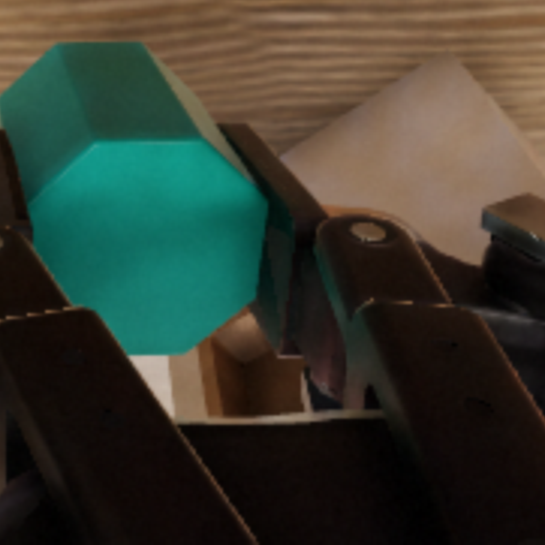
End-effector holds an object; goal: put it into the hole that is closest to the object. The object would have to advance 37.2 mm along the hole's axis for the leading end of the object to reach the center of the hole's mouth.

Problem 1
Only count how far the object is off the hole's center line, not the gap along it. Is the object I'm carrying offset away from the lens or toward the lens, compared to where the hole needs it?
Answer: It's offset toward the lens.

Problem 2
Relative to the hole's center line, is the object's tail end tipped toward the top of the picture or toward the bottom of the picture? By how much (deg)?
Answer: 1° down

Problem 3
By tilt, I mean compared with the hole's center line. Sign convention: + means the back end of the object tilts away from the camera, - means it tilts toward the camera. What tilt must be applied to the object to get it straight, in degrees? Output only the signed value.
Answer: +2

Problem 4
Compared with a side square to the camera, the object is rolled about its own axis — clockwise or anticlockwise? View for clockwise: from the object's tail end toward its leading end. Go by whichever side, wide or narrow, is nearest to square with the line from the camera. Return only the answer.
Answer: Clockwise

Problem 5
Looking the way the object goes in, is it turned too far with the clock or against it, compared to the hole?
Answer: Against it

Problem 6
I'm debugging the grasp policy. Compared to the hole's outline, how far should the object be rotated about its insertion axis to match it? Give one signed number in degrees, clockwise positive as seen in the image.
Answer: 11°

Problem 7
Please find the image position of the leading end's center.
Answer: (187, 252)

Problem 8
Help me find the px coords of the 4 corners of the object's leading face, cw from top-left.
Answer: (123, 223), (194, 162), (270, 289), (178, 362)

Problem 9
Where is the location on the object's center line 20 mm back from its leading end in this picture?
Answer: (110, 181)

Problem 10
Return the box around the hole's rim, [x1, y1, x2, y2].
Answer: [209, 241, 452, 524]

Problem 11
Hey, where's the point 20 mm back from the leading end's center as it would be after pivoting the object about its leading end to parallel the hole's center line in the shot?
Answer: (110, 178)

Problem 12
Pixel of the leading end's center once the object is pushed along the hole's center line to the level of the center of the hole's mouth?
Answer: (320, 379)

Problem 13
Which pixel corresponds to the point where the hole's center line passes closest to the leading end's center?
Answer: (180, 247)
